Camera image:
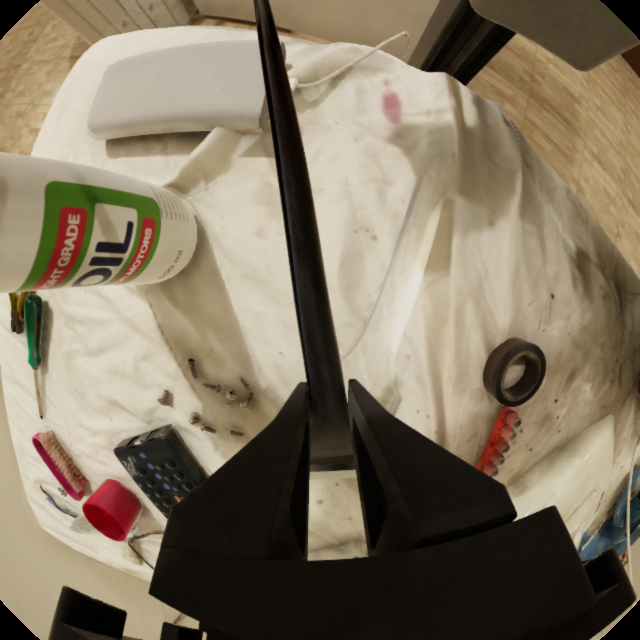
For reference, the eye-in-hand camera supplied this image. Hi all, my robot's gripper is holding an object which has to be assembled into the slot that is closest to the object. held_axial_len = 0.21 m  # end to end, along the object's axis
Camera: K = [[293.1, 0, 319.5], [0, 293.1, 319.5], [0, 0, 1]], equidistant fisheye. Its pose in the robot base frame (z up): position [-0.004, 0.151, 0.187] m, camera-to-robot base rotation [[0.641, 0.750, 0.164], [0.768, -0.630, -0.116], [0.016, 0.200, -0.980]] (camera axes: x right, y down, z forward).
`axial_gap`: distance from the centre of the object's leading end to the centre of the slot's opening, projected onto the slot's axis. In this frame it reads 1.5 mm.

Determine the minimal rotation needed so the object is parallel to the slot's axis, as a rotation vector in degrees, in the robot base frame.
[-2, 1, -3]
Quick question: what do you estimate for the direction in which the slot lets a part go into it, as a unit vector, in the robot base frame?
[0.66, -0.49, -0.57]
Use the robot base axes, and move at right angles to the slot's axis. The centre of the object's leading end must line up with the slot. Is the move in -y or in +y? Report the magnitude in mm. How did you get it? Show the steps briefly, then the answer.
Move right ≈ 7.0 mm, along [0.68, 0.71, 0.17]
Move away from the camera ≈ 2.5 mm, along [-0.32, 0.50, -0.80]
y: 7.0 × 0.71 + 2.5 × 0.5 = 6.2 mm
Answer: 6.2 mm +y
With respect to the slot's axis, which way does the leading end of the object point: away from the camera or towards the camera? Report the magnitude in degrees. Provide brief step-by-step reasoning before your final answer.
Leading end at [340, 461]
50 mm back along its center line: [335, 436]
If it were straight, that would be at [342, 435]
The difference has a component of 1.7 px towards the camera
At about 1.81 px/mm, that's 1.7 / 1.81 = 0.9 mm
Its tail end leans asin(0.9 / 50) = 1° that way, so its leading end points away from the camera
Answer: 1 degree away
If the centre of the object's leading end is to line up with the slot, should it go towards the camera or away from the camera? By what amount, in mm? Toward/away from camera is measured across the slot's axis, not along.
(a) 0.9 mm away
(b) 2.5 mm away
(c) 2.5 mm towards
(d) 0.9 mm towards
b
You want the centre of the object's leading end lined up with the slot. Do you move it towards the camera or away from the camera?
Away
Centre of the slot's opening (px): [351, 460]
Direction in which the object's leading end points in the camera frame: [0.11, 0.68, 0.72]
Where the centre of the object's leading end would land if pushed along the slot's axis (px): [339, 462]
